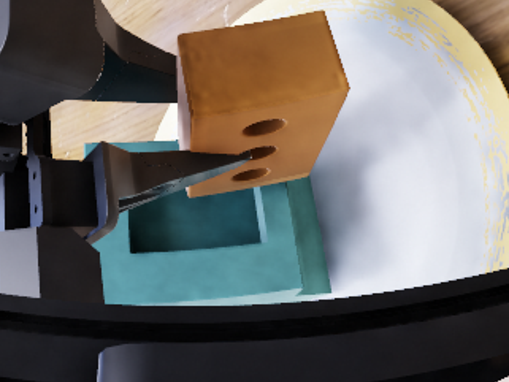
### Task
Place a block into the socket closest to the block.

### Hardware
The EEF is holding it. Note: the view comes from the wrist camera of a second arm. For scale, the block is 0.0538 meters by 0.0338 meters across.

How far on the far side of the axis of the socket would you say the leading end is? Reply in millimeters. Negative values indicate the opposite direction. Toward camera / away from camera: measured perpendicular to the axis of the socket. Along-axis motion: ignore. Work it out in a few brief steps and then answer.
Leading end at [242, 155], socket at [195, 210]
Gap along the axis ≈ 4.1 mm
Pushed straight in, it lands at [241, 158]
Its miss has a component of 60.8 px farther from the camera
Scale that way ≈ 1.99 px/mm
Offset = 60.8 / 1.99 = 30.6 mm
Final answer: 30.6

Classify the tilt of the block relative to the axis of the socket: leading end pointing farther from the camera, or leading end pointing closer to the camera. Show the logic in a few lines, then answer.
Leading end at [242, 155]
50 mm back along its center line: [251, 116]
If it were straight, that would be at [256, 113]
The difference has a component of 3.7 px closer to the camera
At about 2.2 px/mm, that's 3.7 / 2.2 = 1.7 mm
Its tail end leans asin(1.7 / 50) = 2° that way, so its leading end points farther from the camera
Final answer: farther

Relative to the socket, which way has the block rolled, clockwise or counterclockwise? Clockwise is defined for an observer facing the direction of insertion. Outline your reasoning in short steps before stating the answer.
Across its leading end, its midline runs from [182, 165] to [300, 144]
Matched to the socket, that would run from [182, 161] to [300, 147]
So it's rolled about 4° counterclockwise
Final answer: counterclockwise

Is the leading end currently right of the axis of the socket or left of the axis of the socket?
right

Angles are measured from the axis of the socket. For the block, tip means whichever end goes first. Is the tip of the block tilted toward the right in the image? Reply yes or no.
yes

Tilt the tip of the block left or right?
Left

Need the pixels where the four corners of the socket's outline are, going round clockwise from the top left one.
[126, 176], [256, 166], [268, 242], [129, 253]

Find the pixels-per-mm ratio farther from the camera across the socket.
2.0
